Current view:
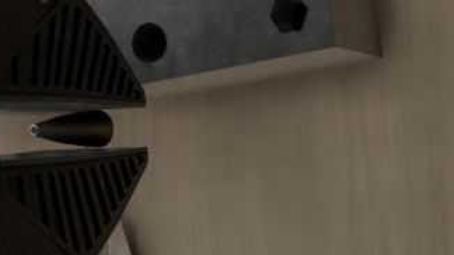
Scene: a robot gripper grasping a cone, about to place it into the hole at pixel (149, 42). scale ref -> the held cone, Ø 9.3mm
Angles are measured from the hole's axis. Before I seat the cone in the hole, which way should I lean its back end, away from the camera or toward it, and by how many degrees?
Toward the camera, by 4.7 degrees.

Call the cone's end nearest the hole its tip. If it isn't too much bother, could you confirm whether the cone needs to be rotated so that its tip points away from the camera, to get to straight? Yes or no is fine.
Yes

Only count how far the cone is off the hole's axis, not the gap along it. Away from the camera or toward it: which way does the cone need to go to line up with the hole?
toward

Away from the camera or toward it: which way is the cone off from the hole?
away

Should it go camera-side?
Yes.

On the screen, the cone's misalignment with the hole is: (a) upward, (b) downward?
(b) downward

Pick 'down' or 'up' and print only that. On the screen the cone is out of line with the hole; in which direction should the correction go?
up

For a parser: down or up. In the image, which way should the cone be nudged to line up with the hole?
up
